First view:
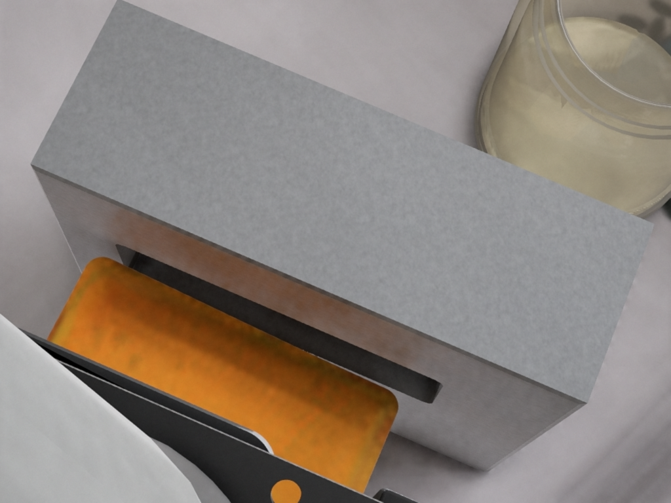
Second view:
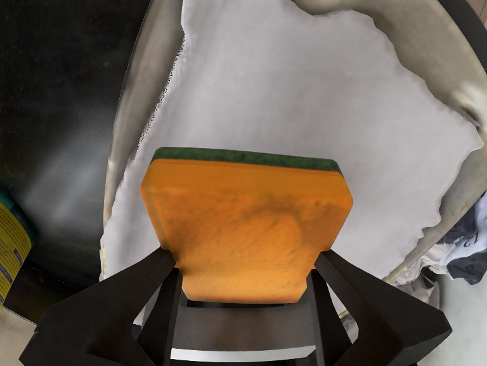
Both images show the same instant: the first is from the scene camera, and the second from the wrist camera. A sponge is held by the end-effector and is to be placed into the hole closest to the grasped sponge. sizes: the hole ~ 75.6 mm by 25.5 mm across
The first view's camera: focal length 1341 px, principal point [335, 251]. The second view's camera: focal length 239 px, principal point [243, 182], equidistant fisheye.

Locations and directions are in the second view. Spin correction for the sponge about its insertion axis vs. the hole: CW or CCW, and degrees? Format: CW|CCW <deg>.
CCW 2.2
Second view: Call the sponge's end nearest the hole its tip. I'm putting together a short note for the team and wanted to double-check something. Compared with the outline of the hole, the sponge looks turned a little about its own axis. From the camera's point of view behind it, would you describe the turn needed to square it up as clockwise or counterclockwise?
Counterclockwise
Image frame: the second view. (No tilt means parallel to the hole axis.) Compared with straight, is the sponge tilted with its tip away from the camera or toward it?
It's tilted with its tip away from the camera.
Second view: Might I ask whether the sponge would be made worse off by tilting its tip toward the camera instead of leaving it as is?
No
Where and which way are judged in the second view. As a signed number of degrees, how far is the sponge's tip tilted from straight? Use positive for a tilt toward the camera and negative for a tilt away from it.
-7.2°
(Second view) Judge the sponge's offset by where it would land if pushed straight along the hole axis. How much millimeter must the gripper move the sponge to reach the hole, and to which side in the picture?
5.4 mm to the left
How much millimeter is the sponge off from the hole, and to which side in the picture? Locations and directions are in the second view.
5.4 mm to the right
